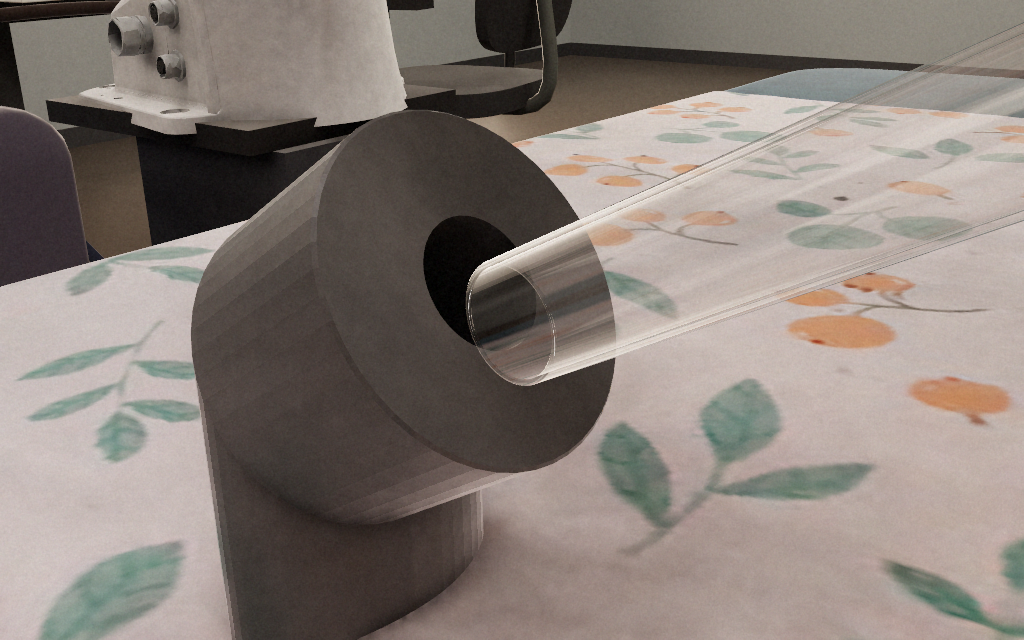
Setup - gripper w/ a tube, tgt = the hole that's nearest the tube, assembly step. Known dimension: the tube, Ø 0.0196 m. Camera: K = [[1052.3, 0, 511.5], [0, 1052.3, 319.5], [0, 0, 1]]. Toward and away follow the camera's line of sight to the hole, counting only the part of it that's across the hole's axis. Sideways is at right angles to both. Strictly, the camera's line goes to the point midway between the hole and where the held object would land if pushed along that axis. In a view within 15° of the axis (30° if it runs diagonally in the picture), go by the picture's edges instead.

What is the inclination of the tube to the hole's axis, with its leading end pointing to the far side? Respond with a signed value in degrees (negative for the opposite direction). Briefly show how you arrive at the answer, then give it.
If it were straight, the tube would be seen about 47° from end-on
It's seen about 52° from end-on
Its back end leans 52 - 47 = 5° to the far side, so its leading end points to the near side
Answer: -5
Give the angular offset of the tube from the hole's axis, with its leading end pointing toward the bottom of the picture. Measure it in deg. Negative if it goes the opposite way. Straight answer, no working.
-5
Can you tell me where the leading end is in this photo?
(511, 322)
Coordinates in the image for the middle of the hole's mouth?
(482, 282)
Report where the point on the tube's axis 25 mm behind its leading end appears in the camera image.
(647, 269)
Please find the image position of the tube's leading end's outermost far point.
(545, 302)
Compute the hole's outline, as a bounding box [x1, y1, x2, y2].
[423, 215, 536, 350]
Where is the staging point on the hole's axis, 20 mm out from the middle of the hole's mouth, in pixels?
(573, 229)
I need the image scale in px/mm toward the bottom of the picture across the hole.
6.7
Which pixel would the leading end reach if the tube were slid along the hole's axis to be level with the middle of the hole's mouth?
(504, 325)
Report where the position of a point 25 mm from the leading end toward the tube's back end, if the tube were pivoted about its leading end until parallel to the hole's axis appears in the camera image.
(633, 259)
